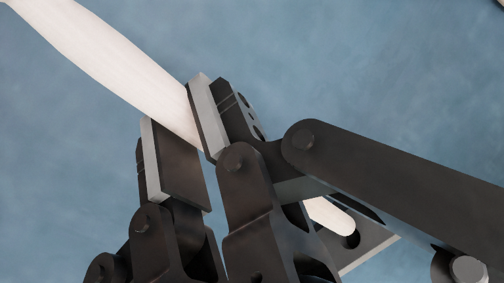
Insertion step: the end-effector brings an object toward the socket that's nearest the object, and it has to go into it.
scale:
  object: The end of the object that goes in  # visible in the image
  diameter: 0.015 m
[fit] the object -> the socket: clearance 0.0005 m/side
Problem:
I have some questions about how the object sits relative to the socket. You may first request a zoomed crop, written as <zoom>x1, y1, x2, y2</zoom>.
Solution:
<zoom>290, 180, 390, 280</zoom>
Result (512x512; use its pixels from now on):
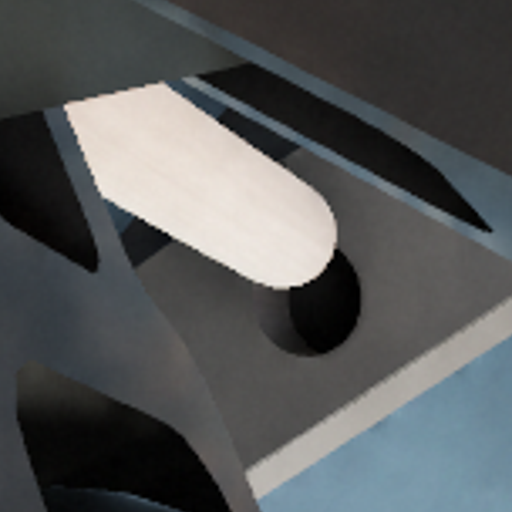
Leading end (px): [288, 237]
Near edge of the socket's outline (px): [361, 306]
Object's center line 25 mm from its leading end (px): [222, 189]
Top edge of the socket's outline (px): [311, 235]
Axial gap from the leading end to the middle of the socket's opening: 2 mm
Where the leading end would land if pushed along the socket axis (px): [296, 239]
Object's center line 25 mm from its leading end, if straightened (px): [200, 219]
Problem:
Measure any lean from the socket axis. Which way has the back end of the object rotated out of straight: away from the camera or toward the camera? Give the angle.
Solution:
Toward the camera, 5°
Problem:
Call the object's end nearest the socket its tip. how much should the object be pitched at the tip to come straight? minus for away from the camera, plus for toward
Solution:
+5°
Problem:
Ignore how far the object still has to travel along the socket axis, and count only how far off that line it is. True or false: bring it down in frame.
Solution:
True
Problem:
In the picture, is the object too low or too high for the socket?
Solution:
It's too high in the picture.
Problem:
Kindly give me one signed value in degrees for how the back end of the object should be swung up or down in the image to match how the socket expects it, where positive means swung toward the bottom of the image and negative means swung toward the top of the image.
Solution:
+9°
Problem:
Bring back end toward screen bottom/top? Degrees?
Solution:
Toward screen bottom, 9°
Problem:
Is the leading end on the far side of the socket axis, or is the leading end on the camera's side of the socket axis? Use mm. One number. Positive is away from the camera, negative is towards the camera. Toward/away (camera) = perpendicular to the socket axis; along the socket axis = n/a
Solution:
2
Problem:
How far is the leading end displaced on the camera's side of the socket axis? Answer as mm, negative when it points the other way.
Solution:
-2
